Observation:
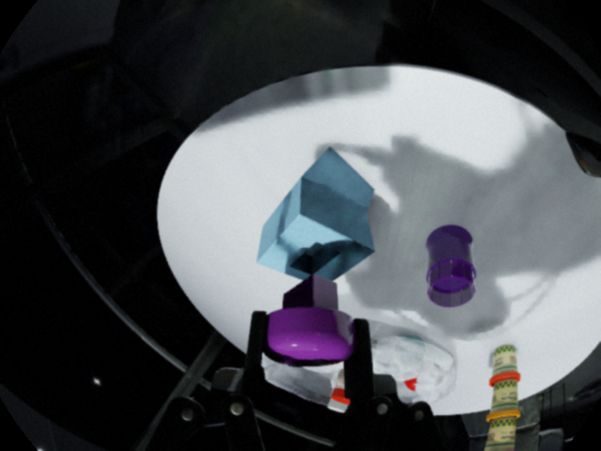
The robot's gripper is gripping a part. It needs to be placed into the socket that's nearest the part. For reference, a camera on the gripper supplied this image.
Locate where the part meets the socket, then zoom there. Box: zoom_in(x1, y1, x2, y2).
zoom_in(190, 190, 430, 430)
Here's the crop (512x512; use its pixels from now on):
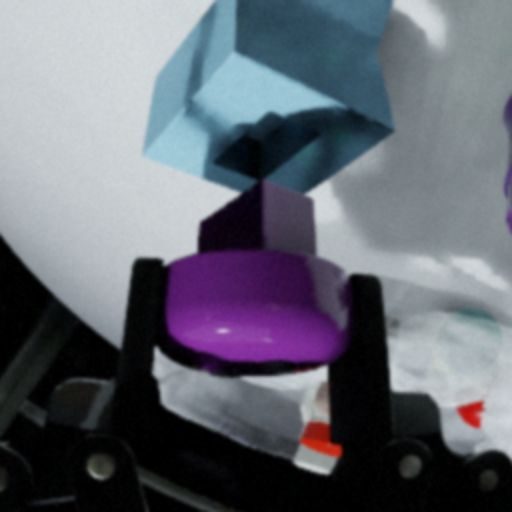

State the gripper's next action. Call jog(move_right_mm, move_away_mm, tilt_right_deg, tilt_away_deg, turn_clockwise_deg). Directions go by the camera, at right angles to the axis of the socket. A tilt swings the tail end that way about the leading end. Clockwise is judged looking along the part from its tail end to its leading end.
jog(3.0, 10.1, 0, 0, -2)

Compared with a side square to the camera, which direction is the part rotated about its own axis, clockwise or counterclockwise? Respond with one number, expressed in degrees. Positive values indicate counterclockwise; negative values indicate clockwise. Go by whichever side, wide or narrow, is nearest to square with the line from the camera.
-36

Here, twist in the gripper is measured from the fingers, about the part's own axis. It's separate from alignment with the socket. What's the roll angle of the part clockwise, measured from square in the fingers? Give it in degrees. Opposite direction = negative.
+24

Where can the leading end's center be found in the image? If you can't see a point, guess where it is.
(254, 210)

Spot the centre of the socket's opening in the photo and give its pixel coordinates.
(264, 149)

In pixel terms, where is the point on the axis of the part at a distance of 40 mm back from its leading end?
(251, 368)

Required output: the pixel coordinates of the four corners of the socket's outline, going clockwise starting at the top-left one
(211, 163), (269, 110), (322, 133), (260, 181)

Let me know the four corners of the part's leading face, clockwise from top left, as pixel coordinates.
(197, 221), (262, 176), (315, 197), (247, 238)

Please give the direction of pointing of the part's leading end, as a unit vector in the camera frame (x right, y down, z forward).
[0.03, -0.72, 0.69]

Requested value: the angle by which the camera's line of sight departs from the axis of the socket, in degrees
54°

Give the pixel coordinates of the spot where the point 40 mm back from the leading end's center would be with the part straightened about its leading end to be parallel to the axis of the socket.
(252, 368)

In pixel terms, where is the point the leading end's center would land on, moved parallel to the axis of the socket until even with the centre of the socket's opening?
(254, 128)
